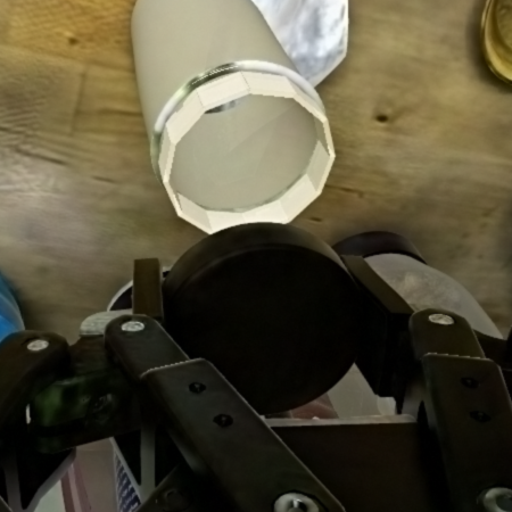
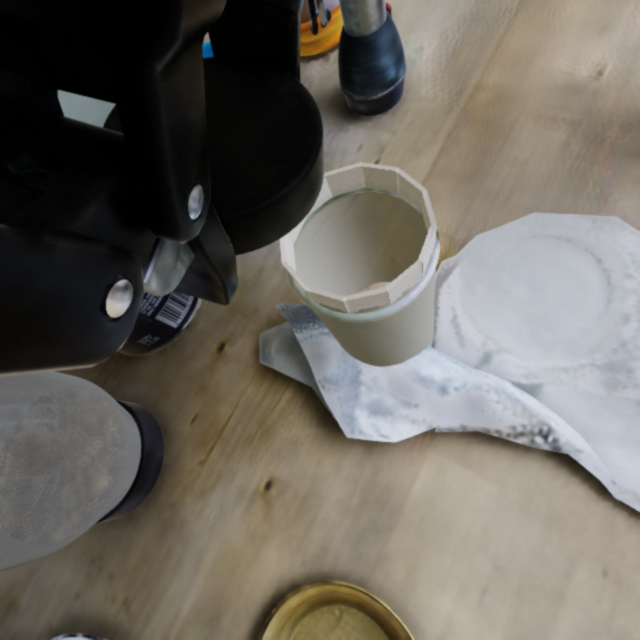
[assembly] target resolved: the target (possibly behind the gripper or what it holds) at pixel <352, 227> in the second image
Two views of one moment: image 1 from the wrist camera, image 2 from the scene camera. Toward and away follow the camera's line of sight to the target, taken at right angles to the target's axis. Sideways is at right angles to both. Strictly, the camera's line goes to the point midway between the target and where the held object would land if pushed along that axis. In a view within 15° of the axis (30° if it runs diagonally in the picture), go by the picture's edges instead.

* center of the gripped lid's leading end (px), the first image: (254,308)
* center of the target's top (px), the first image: (250,169)
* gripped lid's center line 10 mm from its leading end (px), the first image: (261,330)
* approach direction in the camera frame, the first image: [-0.14, -0.63, 0.76]
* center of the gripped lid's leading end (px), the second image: (226,172)
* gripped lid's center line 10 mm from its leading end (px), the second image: (214,140)
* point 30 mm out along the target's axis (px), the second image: (325,144)
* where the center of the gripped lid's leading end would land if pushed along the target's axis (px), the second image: (260,219)
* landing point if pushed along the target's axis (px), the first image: (236,257)
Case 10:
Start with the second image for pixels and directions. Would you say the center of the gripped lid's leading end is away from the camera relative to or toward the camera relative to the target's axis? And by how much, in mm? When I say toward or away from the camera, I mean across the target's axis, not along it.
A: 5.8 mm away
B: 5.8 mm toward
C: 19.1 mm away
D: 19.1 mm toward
C
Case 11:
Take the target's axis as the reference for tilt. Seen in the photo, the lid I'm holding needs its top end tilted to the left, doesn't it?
Yes
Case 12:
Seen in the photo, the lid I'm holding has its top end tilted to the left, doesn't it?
No
